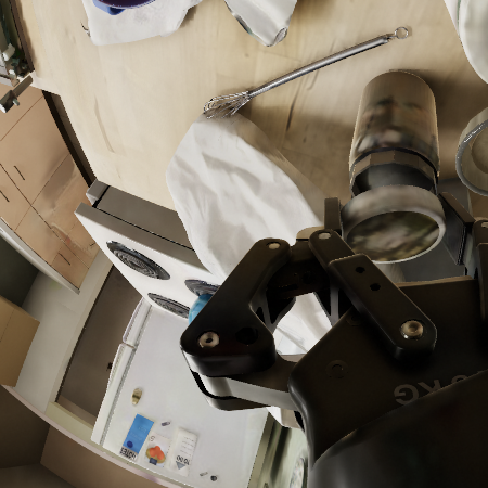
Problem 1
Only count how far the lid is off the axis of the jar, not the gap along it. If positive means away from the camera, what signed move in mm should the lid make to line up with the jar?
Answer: +2 mm

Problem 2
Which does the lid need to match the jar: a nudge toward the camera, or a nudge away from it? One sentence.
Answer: It needs a nudge away from the camera.

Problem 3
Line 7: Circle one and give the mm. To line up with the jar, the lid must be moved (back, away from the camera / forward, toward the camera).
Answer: Back, away from the camera, 2 mm

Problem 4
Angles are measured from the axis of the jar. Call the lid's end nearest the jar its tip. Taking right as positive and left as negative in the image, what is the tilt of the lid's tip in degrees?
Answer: -10.9°

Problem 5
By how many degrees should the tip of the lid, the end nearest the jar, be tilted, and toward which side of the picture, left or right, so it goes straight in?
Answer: 10.9° to the right
